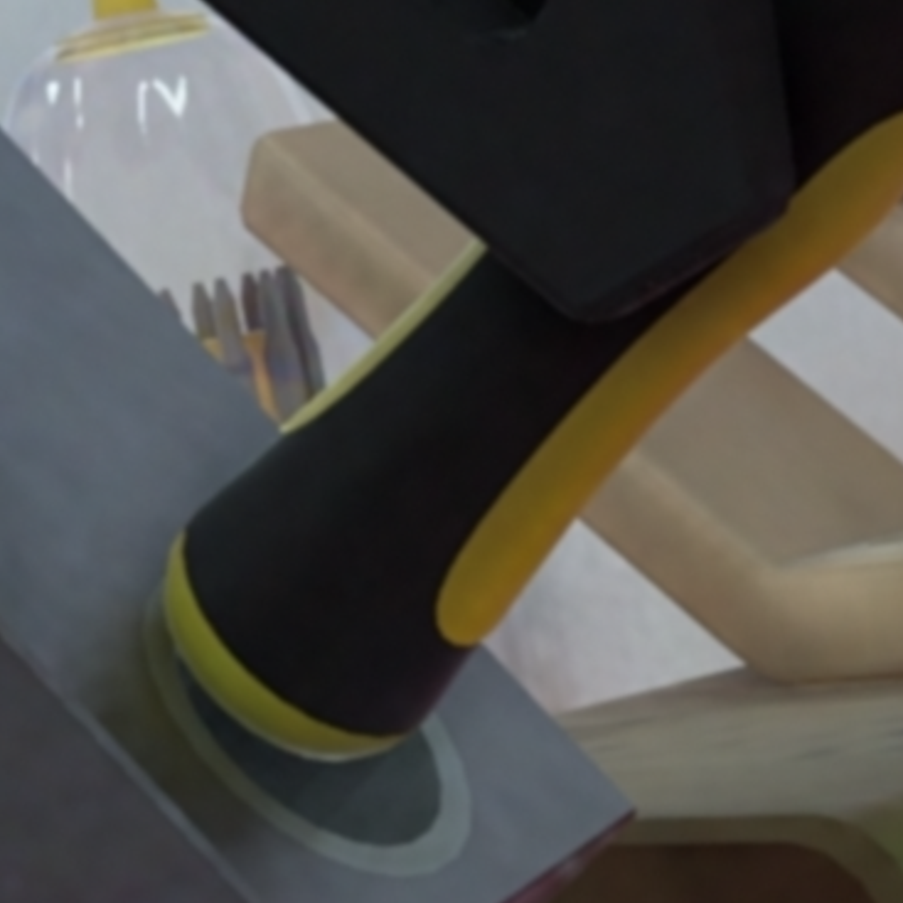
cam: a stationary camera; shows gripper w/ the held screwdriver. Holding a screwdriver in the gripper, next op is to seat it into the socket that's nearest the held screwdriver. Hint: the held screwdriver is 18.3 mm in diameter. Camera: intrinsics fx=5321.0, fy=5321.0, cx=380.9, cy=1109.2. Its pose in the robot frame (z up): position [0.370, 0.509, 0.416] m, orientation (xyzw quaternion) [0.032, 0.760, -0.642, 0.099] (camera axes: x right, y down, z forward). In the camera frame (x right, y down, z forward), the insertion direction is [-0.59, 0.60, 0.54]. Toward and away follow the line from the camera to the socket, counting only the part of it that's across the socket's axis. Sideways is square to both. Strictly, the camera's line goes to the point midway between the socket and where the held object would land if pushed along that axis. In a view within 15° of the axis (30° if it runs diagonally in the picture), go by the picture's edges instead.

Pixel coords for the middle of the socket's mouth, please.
(309, 717)
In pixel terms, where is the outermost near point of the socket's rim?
(252, 782)
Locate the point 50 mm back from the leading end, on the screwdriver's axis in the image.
(775, 97)
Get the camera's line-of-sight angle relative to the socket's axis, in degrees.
59.5°
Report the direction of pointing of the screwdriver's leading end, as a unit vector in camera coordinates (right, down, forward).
[-0.57, 0.57, 0.59]
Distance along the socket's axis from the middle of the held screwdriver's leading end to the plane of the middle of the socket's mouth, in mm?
0 mm
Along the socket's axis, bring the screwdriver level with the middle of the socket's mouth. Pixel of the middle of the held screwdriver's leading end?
(258, 674)
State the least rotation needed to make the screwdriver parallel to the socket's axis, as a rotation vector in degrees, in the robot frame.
[2, 0, 3]
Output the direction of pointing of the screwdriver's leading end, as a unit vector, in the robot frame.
[0.72, -0.44, -0.54]
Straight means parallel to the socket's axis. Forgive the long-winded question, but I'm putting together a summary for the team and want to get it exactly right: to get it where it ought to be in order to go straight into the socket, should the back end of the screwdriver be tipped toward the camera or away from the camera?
Away
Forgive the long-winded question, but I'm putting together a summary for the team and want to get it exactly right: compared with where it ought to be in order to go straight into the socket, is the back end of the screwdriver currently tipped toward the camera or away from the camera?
Toward
